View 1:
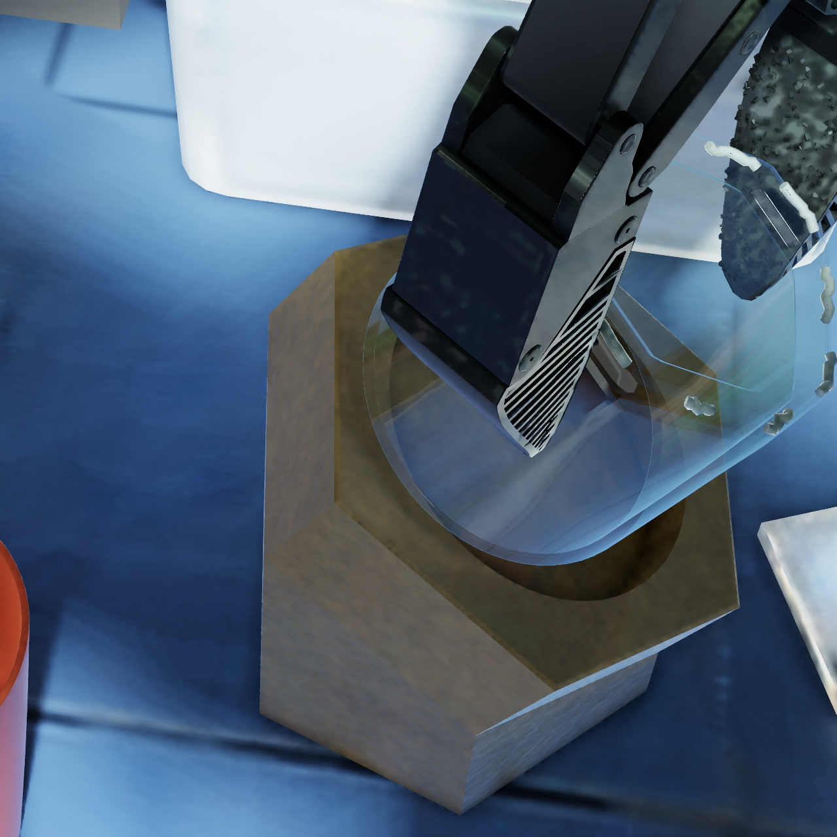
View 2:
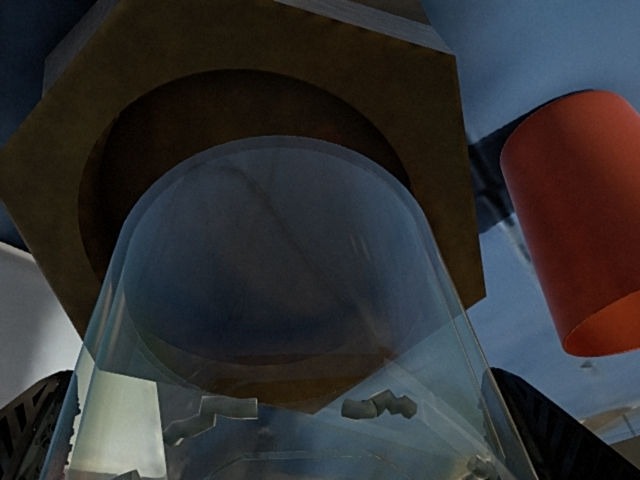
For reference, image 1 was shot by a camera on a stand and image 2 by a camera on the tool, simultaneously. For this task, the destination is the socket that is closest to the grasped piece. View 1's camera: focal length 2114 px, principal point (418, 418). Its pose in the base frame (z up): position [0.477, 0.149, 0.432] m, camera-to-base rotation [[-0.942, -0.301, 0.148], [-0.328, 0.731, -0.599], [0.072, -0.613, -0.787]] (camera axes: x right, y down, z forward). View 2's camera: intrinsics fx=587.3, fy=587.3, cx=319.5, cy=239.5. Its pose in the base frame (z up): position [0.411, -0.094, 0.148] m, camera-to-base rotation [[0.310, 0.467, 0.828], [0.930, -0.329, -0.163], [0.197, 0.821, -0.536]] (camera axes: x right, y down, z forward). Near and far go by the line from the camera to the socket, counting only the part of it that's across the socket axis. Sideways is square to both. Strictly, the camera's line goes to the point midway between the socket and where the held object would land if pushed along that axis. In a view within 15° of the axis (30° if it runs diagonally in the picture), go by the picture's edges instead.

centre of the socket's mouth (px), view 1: (543, 431)
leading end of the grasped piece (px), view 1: (516, 398)
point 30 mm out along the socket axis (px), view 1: (626, 371)
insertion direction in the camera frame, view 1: [-0.53, 0.42, 0.74]
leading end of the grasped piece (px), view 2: (279, 290)
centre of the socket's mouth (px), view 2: (249, 238)
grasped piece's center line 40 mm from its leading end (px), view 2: (287, 420)
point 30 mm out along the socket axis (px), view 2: (231, 319)
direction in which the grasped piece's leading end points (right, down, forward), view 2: [-0.10, -0.48, 0.87]
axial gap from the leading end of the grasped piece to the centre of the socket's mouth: 7.1 mm
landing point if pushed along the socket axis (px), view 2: (281, 272)
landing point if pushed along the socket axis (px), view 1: (498, 412)

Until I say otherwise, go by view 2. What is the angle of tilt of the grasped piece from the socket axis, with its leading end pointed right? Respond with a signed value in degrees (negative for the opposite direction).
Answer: -6

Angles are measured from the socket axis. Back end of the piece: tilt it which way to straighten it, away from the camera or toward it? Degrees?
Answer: Away from the camera, 3°

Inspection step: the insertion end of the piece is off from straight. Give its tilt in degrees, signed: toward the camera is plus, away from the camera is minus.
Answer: -3°

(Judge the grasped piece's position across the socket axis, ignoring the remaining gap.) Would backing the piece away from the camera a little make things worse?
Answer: Yes

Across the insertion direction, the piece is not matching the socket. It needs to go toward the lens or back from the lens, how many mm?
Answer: Toward the lens, 8.0 mm.

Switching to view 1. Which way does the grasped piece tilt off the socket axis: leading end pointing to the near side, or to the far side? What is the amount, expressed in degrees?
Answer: far side, 6°

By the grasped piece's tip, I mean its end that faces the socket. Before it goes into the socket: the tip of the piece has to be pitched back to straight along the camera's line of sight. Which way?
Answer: Toward the lens
